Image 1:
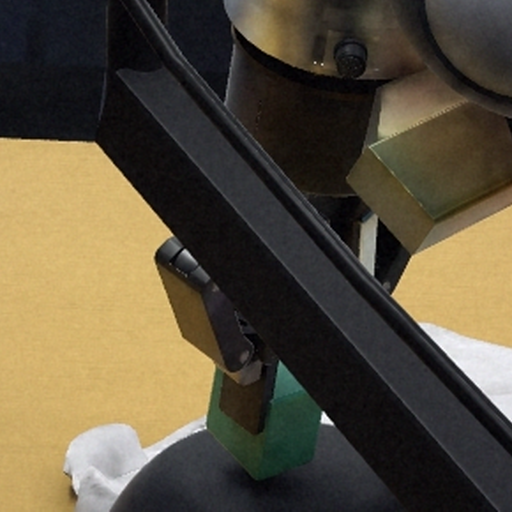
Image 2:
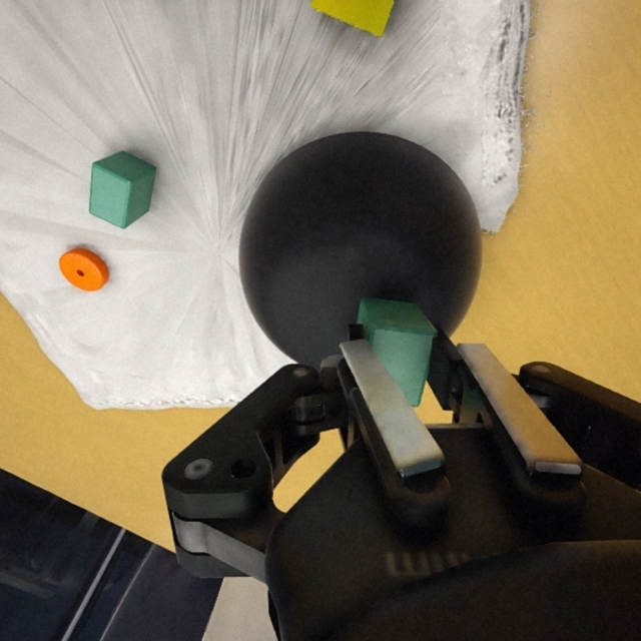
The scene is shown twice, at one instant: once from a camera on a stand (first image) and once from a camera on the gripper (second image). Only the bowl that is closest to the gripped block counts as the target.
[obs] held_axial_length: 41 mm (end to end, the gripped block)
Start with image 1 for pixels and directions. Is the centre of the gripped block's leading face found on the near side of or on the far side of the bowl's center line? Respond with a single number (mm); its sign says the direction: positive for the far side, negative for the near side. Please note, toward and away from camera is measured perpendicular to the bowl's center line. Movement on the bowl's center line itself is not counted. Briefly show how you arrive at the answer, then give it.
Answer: Image 1: leading end at (258, 445), bowl at (286, 461)
Image 2: leading end at (382, 332), bowl at (349, 318)
Let g be the gap along the axis, d the offset away from image 1's camera, and s the offset to the right in image 1
s ≈ -11.7 mm
In image 1 it looks 6.1 mm out along the axis: 0.92 g + 0.39 d = 6.1
In image 2 it looks 18.3 mm across the axis (right is positive): -0.66 d - 0.75 s = 18.3
Solving: g = 12.7 mm, d = -14.4 mm
Final answer: -14.4

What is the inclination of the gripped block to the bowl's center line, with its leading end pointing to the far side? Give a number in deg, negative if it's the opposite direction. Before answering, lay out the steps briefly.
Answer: If it were straight, the gripped block would be seen about 67° from end-on
It's seen about 50° from end-on
Its tail end leans 67 - 50 = 17° to the near side, so its leading end points to the far side
Final answer: 17

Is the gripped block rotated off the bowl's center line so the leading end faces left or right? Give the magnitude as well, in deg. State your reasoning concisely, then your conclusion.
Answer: Leading end at (258, 445)
10 mm back along its center line: (262, 426)
If it were straight, that would be at (259, 421)
The difference has a component of 3.0 px right
At about 2.5 px/mm, that's 3.0 / 2.5 = 1.2 mm
Its tail end leans asin(1.2 / 10) = 7° that way, so its leading end points left
Final answer: Left, 7°
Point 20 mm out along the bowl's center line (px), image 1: (288, 415)
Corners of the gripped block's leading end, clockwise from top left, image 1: (203, 427), (260, 407), (313, 462), (256, 483)
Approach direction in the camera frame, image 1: [-0.03, 0.96, 0.29]
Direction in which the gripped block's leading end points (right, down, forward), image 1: [-0.14, 0.81, 0.57]
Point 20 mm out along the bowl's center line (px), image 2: (346, 341)
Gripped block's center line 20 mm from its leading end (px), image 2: (388, 348)
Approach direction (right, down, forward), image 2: [0.14, -0.60, 0.79]
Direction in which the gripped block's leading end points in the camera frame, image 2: [0.01, -0.34, 0.94]
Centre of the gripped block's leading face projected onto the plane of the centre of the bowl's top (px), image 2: (382, 318)
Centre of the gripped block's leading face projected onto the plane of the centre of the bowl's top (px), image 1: (257, 474)
